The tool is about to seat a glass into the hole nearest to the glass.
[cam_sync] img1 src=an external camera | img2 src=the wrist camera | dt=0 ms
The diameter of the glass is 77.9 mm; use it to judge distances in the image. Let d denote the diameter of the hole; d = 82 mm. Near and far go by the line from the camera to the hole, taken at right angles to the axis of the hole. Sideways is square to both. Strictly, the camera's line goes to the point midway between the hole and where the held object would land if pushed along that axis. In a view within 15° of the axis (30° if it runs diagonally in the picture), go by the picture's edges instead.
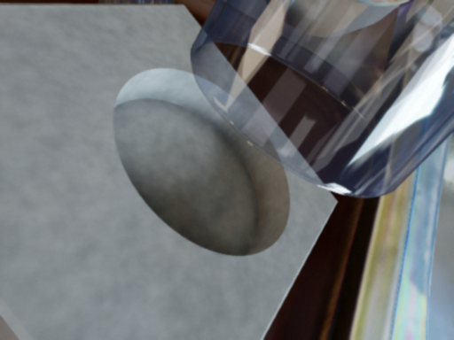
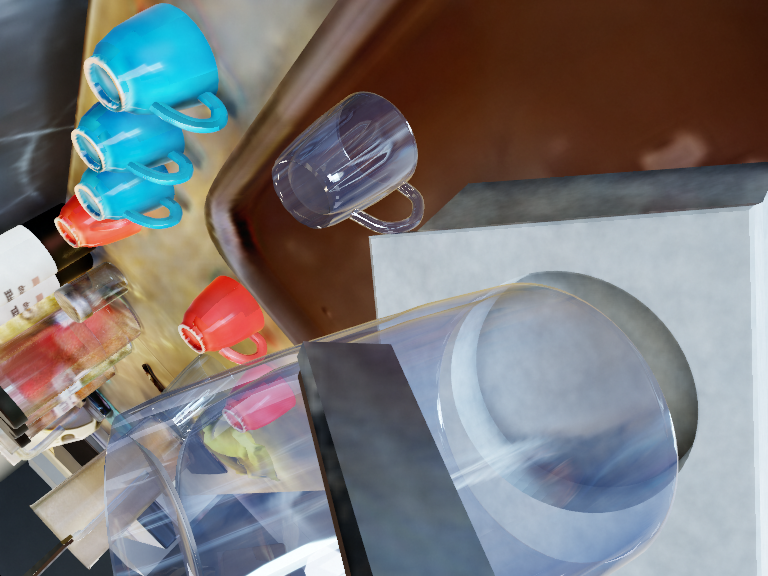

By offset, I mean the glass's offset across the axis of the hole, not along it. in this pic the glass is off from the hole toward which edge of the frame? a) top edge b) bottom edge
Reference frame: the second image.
a
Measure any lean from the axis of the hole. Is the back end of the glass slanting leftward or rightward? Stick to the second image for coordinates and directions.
It slants leftward.
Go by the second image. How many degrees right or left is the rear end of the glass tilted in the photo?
15° left.
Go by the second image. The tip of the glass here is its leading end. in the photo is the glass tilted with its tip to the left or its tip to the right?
right
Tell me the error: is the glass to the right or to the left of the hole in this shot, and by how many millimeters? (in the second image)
To the right, 6.1 millimeters
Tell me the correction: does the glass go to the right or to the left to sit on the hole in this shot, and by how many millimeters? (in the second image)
To the left, 6.1 millimeters
